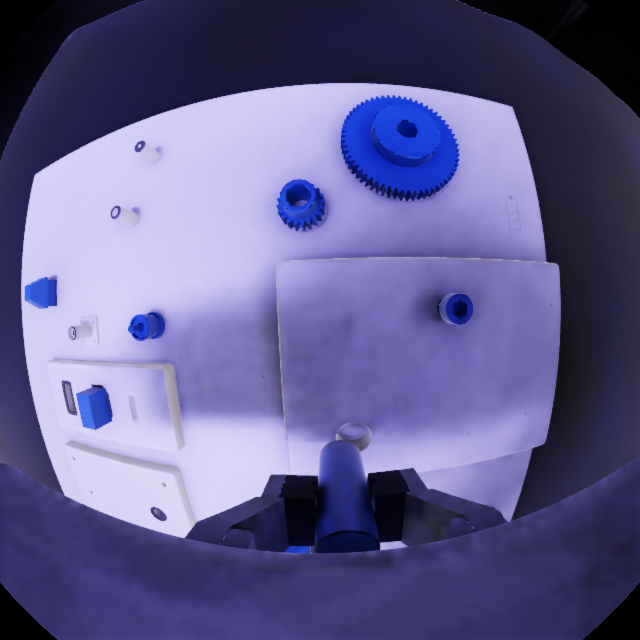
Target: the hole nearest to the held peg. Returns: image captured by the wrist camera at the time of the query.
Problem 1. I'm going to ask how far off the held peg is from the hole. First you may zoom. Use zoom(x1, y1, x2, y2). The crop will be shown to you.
zoom(190, 370, 400, 580)
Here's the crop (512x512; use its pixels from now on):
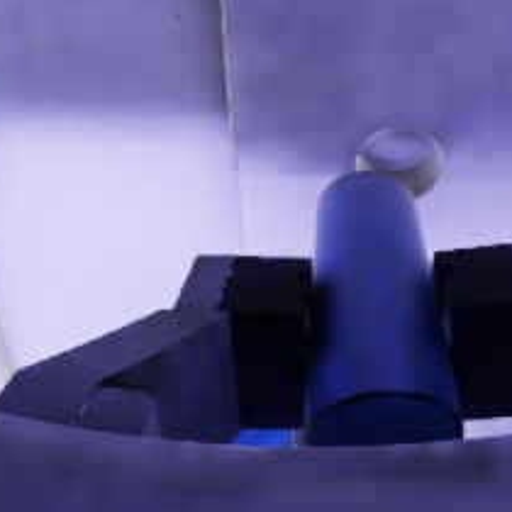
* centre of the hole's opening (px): (399, 165)
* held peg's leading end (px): (366, 212)
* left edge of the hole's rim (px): (355, 170)
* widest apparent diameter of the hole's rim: 87 px
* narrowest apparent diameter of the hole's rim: 75 px
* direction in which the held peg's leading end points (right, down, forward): [0.03, -0.05, 1.00]
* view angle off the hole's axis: 28°
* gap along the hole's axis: 23 mm
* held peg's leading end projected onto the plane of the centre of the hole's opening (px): (362, 152)
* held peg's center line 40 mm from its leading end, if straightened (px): (375, 385)
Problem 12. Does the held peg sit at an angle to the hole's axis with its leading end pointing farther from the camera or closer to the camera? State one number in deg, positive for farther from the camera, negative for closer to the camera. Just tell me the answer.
0
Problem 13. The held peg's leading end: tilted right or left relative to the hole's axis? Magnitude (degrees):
0°
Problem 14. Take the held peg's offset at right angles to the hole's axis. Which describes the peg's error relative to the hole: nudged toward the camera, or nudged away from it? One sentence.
It's nudged toward the camera.
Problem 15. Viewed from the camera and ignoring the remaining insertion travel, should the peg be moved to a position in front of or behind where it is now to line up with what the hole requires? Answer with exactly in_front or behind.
behind
